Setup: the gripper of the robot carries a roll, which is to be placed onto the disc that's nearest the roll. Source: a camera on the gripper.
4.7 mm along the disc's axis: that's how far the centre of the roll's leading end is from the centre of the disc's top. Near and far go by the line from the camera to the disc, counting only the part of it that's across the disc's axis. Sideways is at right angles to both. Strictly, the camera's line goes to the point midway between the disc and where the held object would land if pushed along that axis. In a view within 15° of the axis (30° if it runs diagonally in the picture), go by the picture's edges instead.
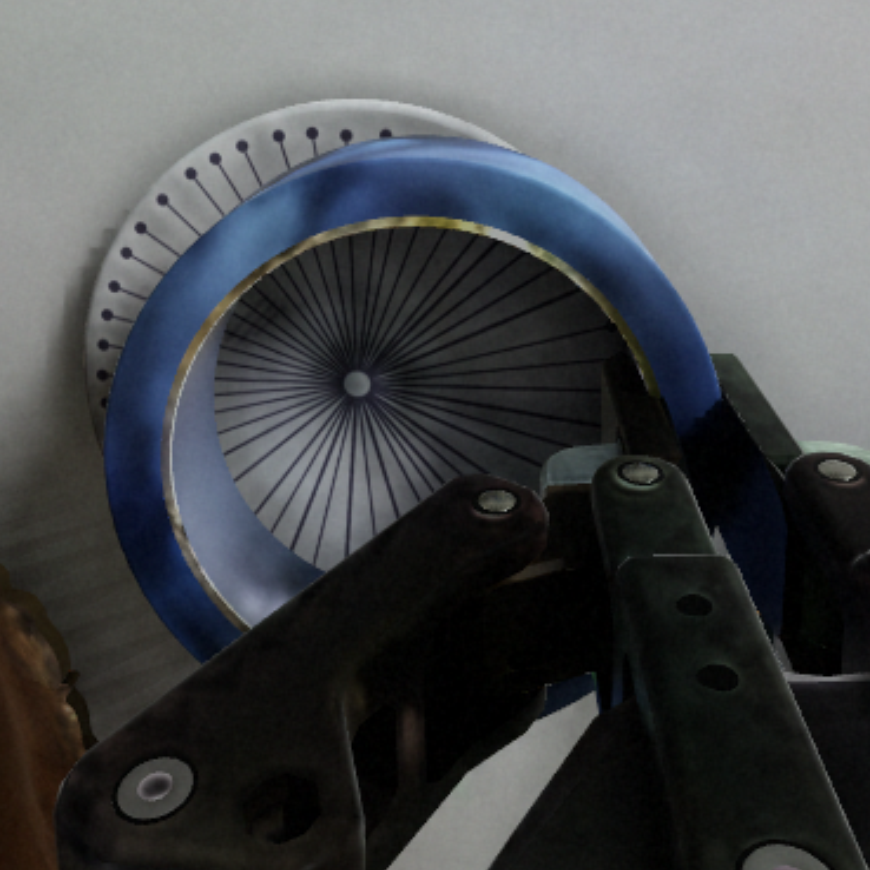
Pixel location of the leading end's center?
(423, 401)
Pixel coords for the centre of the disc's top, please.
(355, 385)
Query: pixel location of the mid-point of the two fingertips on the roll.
(665, 407)
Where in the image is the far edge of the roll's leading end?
(326, 629)
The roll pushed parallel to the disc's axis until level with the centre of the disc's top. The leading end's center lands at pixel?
(426, 391)
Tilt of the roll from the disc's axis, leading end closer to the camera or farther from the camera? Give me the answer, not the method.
Farther
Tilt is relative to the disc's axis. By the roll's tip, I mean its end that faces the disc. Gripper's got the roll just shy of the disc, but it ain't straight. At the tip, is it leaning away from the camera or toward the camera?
Away
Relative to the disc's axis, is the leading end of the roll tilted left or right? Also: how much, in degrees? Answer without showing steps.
4 degrees left
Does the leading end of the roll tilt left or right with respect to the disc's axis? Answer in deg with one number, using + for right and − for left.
-4
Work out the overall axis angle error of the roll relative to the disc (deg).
5
